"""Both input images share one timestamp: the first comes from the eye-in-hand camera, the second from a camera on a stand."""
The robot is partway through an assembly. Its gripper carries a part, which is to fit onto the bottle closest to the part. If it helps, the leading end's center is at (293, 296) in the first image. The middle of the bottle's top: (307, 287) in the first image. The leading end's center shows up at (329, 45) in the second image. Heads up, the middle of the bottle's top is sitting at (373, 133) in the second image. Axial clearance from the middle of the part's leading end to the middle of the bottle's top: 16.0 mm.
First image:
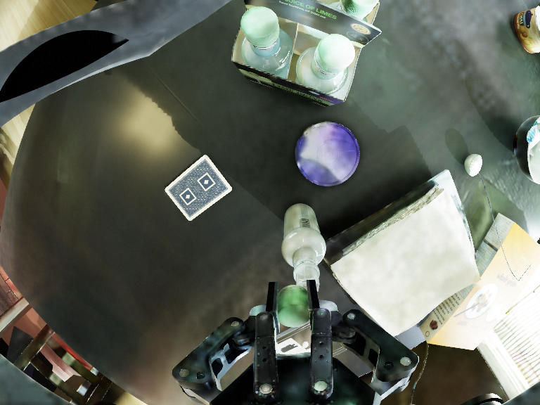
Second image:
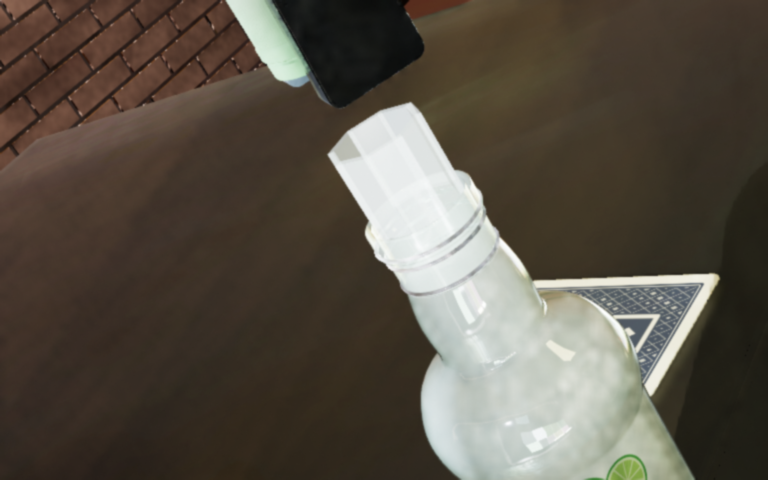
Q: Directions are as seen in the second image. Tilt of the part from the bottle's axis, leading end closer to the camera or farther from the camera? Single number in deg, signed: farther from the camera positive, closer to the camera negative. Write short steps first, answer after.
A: If it were straight, the part would be seen about 76° from end-on
It's seen about 75° from end-on
Its back end leans 76 - 75 = 1° closer to the camera, so its leading end points farther from the camera
Answer: 1
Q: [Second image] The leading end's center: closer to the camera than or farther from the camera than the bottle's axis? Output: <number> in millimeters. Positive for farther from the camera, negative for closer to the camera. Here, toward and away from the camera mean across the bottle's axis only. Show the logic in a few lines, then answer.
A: The second image: leading end at (329, 45), bottle at (373, 133)
The first image: leading end at (293, 296), bottle at (307, 287)
Let g be the gap along the axis, d the offset away from the second image's camera, and s the offset to the right in the second image
s ≈ 1.6 mm
In the second image it looks 19.4 mm out along the axis: 0.94 g + 0.33 d = 19.4
In the first image it looks -12.3 mm across the axis (right is positive): -0.97 d + 0.23 s = -12.3
Solving: g = 16.1 mm, d = 13.1 mm
Answer: 13.1
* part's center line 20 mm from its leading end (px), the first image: (293, 314)
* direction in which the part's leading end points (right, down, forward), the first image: [0.06, -0.33, 0.94]
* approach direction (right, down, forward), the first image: [0.06, -0.33, 0.94]
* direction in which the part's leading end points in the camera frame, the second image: [0.49, 0.77, 0.41]
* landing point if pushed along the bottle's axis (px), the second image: (369, 111)
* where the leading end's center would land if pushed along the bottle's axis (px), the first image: (293, 284)
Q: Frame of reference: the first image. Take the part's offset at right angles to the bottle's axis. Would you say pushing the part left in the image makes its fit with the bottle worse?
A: Yes
